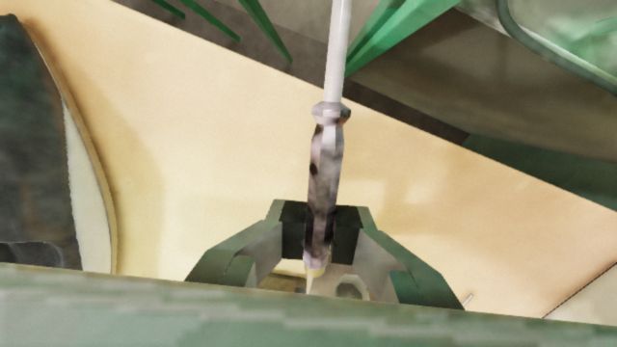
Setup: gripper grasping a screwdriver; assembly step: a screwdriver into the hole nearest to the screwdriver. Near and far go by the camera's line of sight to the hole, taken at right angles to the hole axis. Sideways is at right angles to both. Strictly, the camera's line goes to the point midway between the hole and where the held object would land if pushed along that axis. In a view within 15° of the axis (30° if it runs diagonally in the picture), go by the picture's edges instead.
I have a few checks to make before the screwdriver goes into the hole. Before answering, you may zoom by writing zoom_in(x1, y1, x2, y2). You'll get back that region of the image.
zoom_in(270, 190, 420, 340)
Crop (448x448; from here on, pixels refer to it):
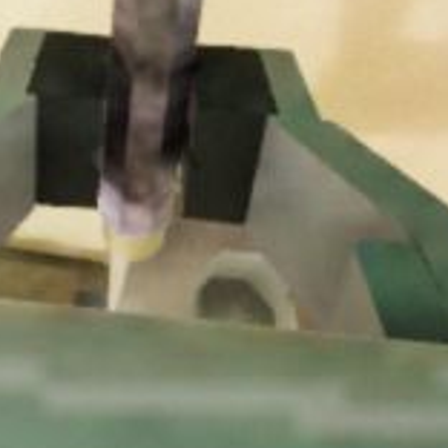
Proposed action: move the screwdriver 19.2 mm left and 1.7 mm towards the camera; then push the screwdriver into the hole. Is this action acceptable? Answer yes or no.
No. That move goes the wrong way. Swing the screwdriver's rear end 5° right and 19° towards the camera, pivoting on its leading end. Move the screwdriver 19.2 mm right and 1.7 mm towards the camera. Then guide it straight in.
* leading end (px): [132, 234]
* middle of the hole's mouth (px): [245, 305]
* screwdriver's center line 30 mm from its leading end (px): [148, 83]
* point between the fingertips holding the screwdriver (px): [146, 72]
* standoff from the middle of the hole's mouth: 2.1 mm
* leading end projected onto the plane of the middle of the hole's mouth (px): [131, 239]
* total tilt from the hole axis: 20°
